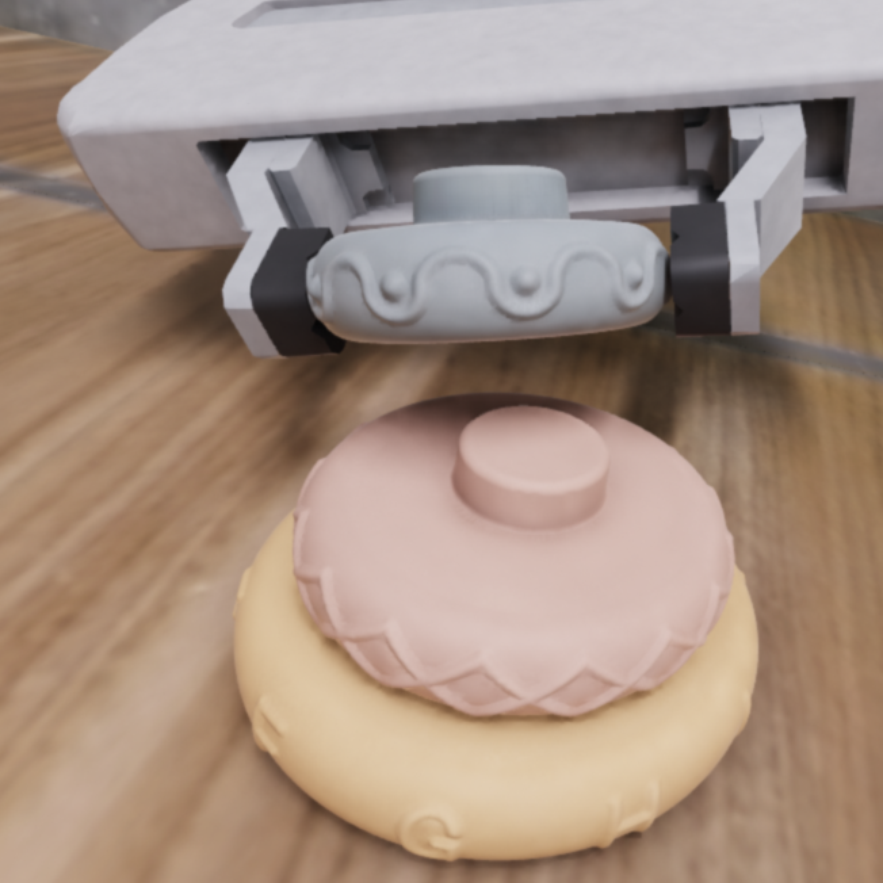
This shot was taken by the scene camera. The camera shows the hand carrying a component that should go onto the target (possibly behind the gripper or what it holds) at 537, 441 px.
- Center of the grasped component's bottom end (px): (500, 329)
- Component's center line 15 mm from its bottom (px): (494, 243)
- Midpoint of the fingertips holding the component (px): (492, 325)
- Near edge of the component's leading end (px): (477, 343)
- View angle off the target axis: 57 deg
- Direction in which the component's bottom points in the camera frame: [0.04, 0.99, 0.13]
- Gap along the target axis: 0.0130 m
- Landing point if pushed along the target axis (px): (492, 393)
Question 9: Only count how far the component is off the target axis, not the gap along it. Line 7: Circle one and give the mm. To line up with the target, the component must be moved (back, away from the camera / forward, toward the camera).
Forward, toward the camera, 14.1 mm
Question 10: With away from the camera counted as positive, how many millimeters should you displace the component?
-14.1 mm
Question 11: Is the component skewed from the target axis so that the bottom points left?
No
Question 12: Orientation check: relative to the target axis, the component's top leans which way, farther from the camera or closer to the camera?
Farther
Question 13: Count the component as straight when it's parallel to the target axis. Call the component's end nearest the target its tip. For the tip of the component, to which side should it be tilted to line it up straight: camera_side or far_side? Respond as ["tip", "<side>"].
["tip", "far_side"]
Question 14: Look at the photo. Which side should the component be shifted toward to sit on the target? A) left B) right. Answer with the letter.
B
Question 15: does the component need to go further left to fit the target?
no
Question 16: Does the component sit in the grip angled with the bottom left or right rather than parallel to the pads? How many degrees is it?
1 deg left
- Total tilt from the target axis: 24 deg
